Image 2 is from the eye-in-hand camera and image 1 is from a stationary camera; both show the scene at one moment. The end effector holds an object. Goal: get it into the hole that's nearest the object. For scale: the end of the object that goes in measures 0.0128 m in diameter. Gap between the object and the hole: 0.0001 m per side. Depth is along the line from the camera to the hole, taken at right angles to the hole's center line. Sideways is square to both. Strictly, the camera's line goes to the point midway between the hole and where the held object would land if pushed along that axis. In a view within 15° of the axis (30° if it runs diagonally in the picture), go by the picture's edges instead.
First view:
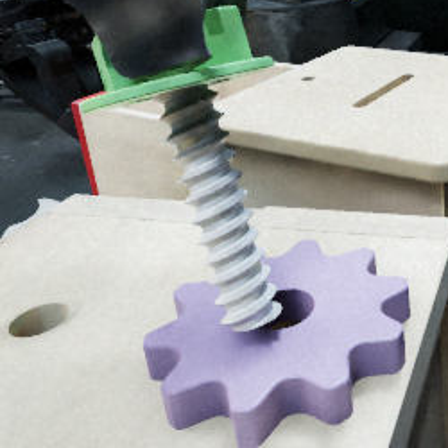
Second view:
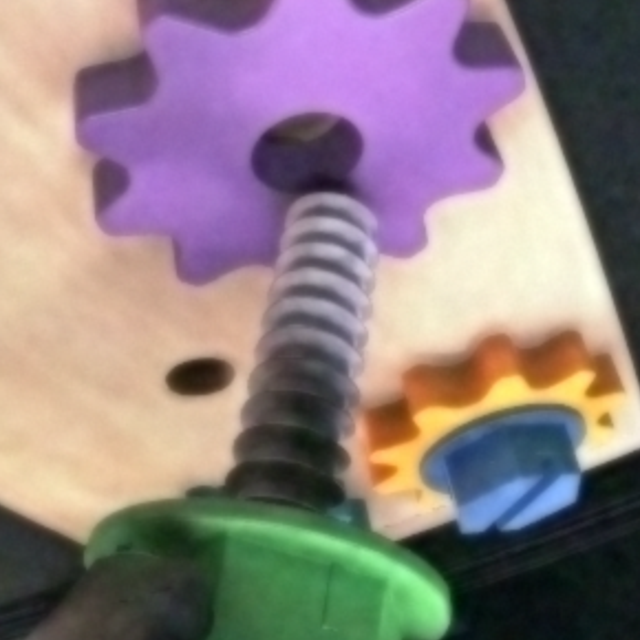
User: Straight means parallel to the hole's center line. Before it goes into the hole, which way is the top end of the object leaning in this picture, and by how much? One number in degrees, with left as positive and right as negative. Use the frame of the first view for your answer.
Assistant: 7°
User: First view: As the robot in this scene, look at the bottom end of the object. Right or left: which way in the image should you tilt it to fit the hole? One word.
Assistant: left
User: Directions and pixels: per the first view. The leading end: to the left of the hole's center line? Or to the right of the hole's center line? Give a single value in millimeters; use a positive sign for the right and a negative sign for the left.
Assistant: -5.4
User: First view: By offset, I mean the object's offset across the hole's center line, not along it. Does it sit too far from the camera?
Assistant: No.
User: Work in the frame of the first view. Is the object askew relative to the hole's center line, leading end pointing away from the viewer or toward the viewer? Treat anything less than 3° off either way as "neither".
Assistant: toward
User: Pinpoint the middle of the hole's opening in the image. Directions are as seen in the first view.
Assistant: (282, 308)
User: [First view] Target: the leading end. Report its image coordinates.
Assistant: (255, 319)
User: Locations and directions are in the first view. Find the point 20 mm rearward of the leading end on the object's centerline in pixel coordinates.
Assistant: (226, 222)
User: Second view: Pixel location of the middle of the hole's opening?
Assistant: (307, 155)
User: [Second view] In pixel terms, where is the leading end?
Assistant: (331, 221)
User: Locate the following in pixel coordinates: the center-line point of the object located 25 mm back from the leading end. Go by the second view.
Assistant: (300, 392)
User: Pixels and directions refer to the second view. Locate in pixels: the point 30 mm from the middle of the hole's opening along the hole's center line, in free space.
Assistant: (365, 373)
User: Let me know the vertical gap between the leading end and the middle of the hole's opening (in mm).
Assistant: 3.7
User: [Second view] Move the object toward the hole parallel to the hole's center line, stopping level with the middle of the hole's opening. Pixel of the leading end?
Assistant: (325, 199)
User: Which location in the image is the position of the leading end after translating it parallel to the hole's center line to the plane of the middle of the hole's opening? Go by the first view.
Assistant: (258, 334)
